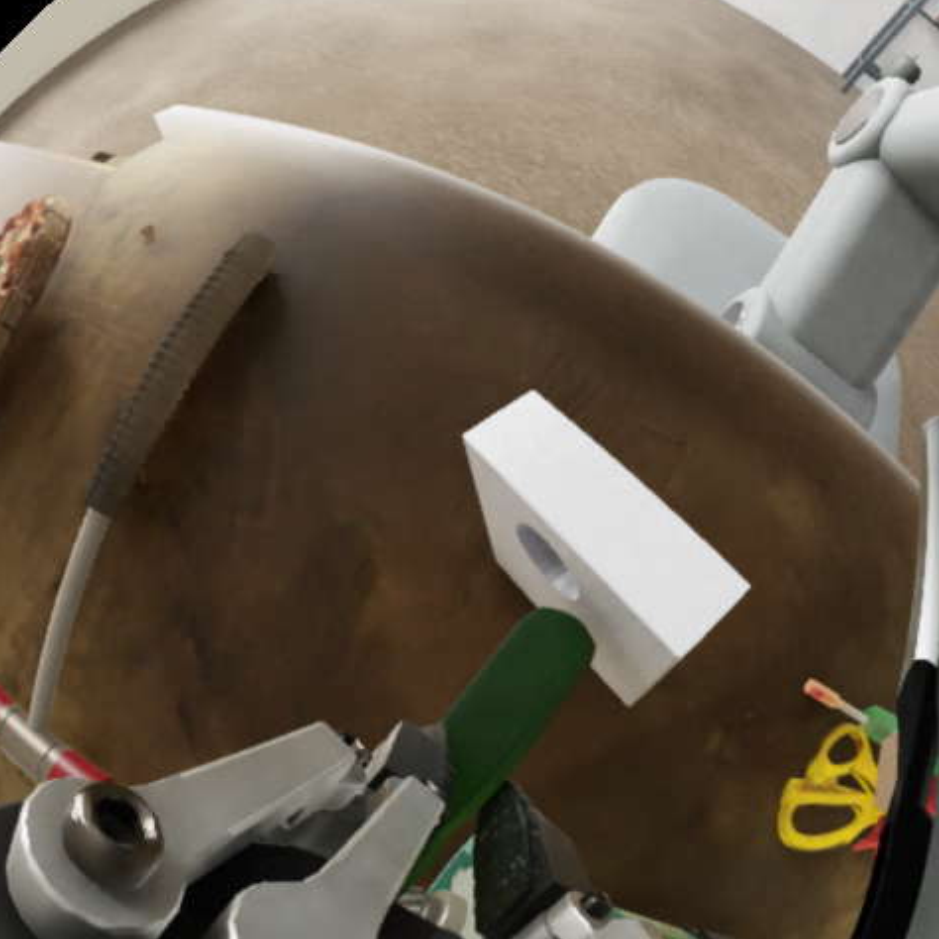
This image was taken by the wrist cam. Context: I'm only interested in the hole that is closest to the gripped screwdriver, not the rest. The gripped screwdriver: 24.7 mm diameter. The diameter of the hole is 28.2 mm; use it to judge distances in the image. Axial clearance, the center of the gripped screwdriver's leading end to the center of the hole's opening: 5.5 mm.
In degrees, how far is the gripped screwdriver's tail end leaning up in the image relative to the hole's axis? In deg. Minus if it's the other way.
-11
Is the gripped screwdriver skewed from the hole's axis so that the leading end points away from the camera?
yes
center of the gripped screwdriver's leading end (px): (571, 623)
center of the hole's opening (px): (546, 561)
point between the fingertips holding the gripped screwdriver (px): (462, 760)
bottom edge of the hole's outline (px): (576, 599)
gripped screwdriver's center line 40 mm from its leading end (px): (486, 731)
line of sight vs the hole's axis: 76°
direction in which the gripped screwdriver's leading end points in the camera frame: [0.60, -0.67, 0.44]
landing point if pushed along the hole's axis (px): (585, 612)
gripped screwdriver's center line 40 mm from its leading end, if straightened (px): (464, 710)
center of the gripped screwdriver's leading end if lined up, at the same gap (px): (532, 572)
